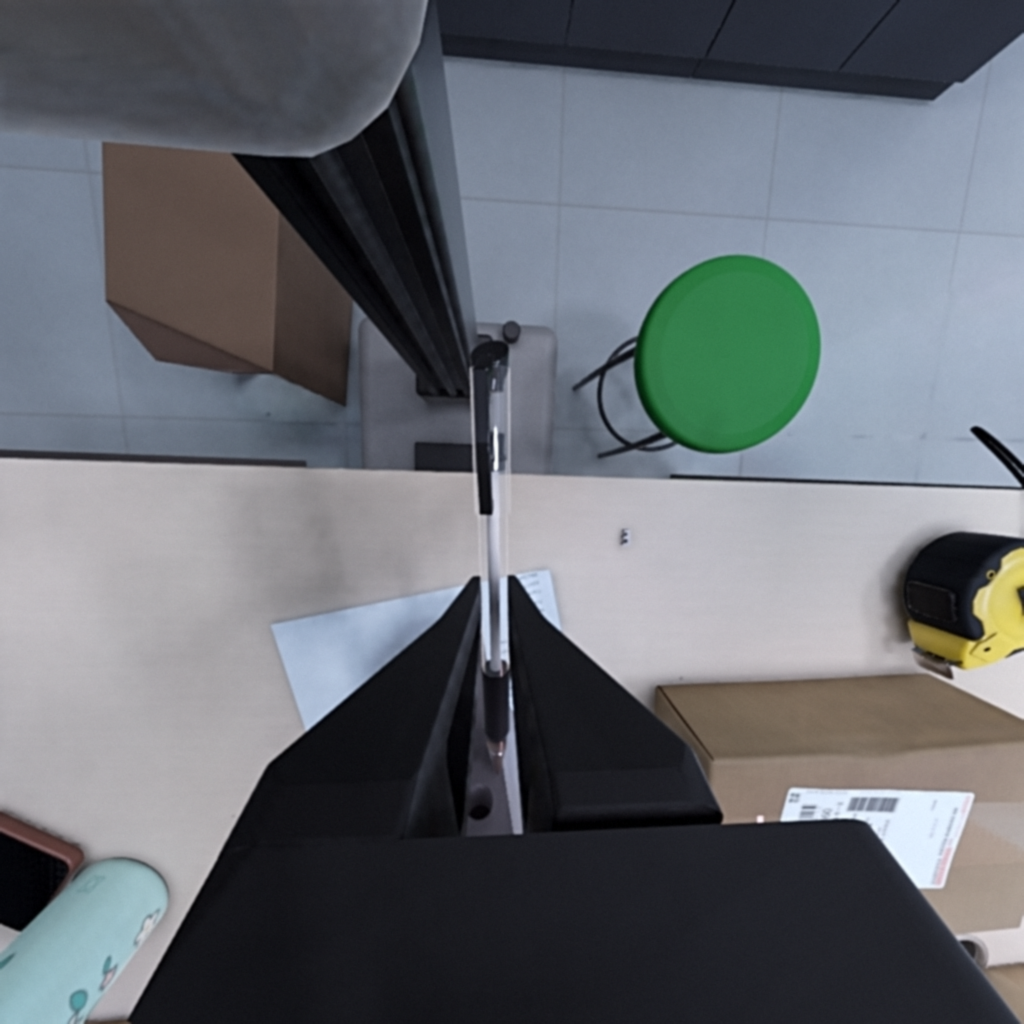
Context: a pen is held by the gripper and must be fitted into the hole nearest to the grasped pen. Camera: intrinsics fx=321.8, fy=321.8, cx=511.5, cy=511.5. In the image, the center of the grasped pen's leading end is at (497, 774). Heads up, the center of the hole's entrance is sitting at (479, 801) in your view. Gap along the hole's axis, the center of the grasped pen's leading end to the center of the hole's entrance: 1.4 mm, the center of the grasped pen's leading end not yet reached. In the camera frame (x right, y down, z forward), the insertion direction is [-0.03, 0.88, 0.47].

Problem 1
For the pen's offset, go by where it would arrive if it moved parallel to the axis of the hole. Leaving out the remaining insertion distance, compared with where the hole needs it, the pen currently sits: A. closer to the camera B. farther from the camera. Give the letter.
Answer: B

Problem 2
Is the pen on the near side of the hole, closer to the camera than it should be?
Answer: No

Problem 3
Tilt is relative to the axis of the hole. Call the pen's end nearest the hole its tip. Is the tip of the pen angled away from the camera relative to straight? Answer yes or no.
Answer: no

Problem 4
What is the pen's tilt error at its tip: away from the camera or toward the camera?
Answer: The tip is off by 13.1° toward the camera.

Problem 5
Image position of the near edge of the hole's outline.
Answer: (478, 820)

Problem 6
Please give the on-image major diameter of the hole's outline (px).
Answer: 37 px

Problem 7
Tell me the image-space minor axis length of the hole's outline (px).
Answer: 29 px

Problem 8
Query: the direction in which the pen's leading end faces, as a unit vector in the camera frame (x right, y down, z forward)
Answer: [0.00, 0.96, 0.26]

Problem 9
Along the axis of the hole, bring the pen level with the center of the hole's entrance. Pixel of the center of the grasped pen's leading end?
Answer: (497, 775)

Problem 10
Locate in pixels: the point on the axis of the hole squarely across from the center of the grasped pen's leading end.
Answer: (478, 799)

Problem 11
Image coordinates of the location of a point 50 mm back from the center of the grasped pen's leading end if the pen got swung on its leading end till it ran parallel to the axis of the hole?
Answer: (499, 702)
